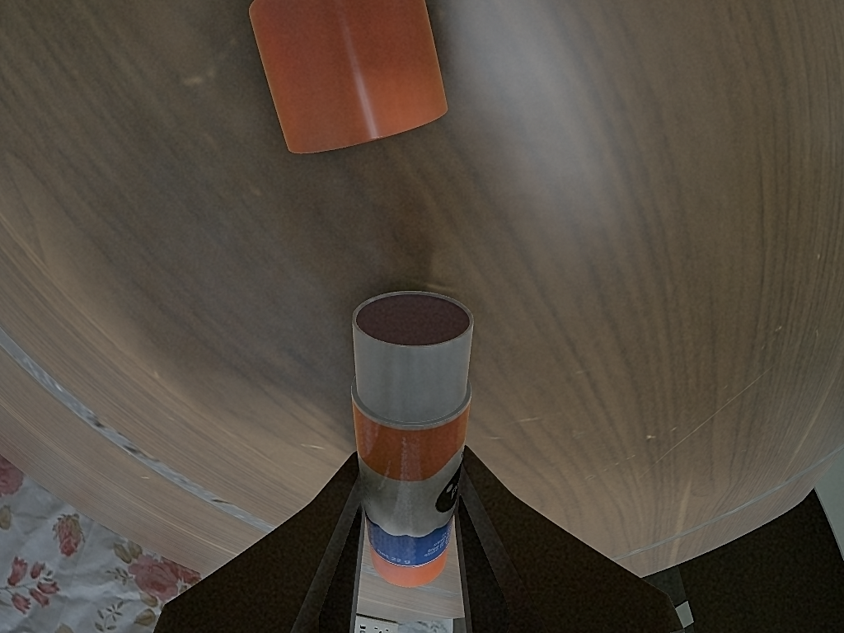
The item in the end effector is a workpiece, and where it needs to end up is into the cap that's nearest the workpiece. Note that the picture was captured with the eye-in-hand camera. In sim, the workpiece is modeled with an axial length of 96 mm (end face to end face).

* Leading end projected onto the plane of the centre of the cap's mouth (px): (364, 131)
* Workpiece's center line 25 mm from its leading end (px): (411, 410)
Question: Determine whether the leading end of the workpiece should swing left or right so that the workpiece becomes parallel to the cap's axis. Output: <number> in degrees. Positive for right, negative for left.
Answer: -14
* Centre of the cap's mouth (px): (366, 124)
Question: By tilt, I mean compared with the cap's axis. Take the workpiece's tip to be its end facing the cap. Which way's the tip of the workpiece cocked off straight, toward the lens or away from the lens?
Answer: Away
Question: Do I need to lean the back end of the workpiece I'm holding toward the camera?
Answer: No.
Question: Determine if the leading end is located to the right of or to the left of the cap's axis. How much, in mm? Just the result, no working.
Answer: Left, 0.6 mm
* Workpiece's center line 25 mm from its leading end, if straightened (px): (433, 393)
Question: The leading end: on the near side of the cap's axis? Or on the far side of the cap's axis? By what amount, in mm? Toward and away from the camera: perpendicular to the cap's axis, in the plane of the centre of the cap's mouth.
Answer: Near side, 5.8 mm
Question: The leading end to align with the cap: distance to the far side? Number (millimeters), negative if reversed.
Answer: +5.8
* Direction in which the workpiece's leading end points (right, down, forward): [0.03, -0.89, -0.46]
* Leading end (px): (412, 315)
